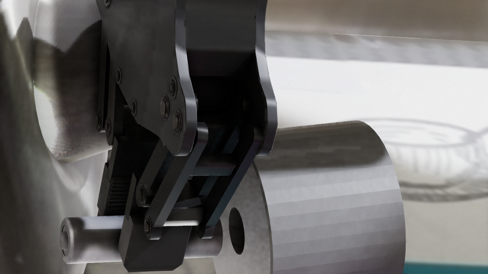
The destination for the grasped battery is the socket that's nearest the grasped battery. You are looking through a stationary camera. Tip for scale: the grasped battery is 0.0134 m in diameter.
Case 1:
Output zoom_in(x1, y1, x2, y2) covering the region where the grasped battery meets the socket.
zoom_in(0, 4, 270, 274)
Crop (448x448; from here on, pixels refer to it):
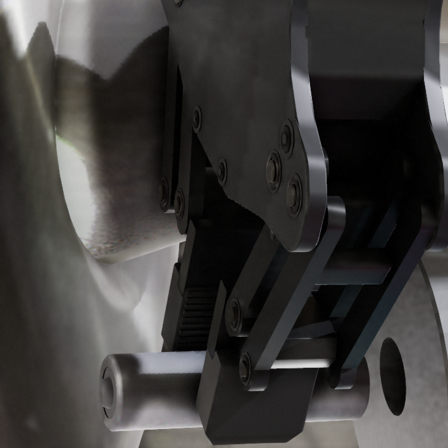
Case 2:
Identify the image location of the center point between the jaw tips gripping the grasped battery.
(226, 411)
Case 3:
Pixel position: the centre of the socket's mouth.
(392, 376)
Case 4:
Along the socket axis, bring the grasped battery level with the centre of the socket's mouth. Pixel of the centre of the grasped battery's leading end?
(393, 377)
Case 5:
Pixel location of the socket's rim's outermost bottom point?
(397, 416)
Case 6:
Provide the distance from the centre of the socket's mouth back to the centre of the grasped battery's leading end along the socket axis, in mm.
6.9 mm
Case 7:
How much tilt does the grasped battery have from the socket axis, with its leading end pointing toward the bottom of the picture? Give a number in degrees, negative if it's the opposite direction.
+4.5
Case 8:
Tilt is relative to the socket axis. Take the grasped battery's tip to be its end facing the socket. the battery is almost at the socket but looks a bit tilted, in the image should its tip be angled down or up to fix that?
its tip should be angled up.
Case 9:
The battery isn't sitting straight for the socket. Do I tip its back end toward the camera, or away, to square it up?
Away
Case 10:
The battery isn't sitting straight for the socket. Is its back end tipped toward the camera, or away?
Toward
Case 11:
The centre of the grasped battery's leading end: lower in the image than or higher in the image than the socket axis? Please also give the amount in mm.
Lower, 0.2 mm
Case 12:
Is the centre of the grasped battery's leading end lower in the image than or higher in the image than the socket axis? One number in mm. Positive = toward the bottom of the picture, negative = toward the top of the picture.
+0.2
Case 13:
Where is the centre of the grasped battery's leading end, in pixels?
(357, 382)
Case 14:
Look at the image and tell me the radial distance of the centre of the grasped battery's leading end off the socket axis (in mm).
0.4 mm
